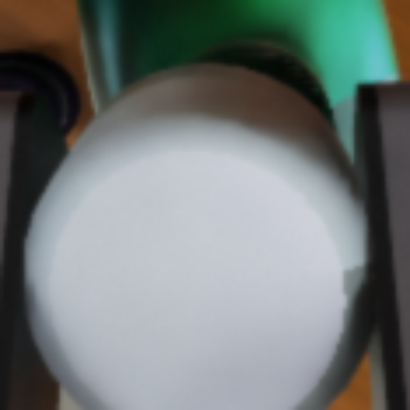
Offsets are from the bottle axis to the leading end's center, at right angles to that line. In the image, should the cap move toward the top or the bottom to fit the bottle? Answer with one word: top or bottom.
top
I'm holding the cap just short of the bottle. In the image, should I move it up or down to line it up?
up
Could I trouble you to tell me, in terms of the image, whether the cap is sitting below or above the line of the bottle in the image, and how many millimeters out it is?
Below, 2.4 mm
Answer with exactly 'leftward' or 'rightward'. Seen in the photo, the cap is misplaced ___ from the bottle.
leftward
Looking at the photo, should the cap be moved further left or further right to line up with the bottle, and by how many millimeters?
Further right, 3.7 mm
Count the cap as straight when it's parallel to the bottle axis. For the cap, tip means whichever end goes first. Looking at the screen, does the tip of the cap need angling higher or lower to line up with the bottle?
Lower
